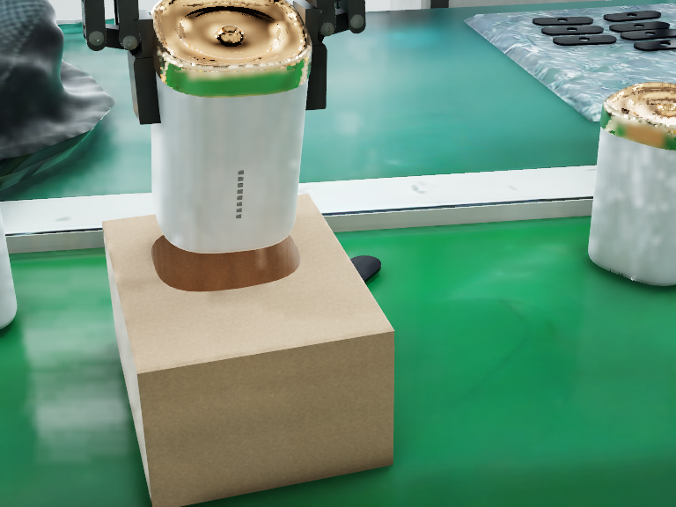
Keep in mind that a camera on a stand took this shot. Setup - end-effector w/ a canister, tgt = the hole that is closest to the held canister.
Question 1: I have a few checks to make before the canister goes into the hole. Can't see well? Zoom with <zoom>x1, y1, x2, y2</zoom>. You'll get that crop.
<zoom>40, 0, 460, 420</zoom>
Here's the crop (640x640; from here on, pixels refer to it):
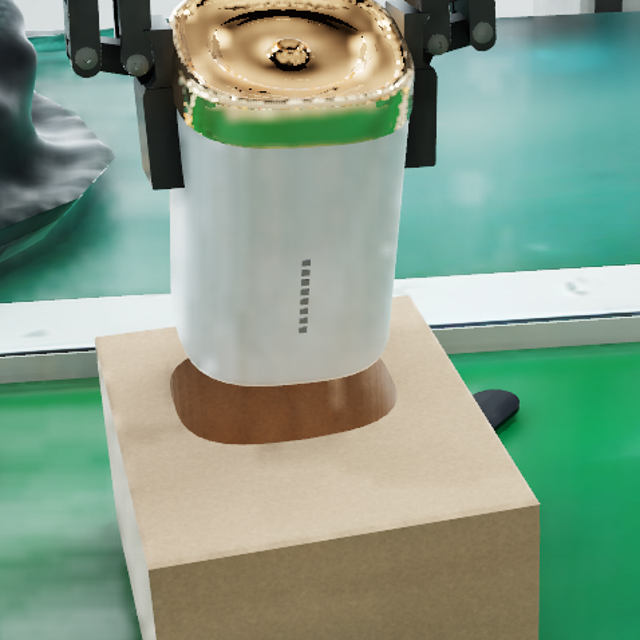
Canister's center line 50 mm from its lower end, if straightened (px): x=265, y=117
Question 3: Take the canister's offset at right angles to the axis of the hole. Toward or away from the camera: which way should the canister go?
Toward the camera
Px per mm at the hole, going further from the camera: 2.0
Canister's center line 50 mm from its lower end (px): x=286, y=139
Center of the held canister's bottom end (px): x=279, y=320
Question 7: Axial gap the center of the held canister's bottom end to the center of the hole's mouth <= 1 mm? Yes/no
No
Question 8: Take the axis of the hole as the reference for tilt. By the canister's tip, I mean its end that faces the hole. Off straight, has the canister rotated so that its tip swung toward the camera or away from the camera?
Away from the camera
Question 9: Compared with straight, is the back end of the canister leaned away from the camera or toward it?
Toward the camera
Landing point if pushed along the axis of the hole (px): x=283, y=377
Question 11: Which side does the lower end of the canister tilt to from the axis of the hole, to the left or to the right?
Left
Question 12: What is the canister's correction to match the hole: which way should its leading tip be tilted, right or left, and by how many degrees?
Right, 5 degrees
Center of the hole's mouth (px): x=282, y=386
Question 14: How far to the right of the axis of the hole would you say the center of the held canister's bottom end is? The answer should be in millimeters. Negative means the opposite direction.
0.3
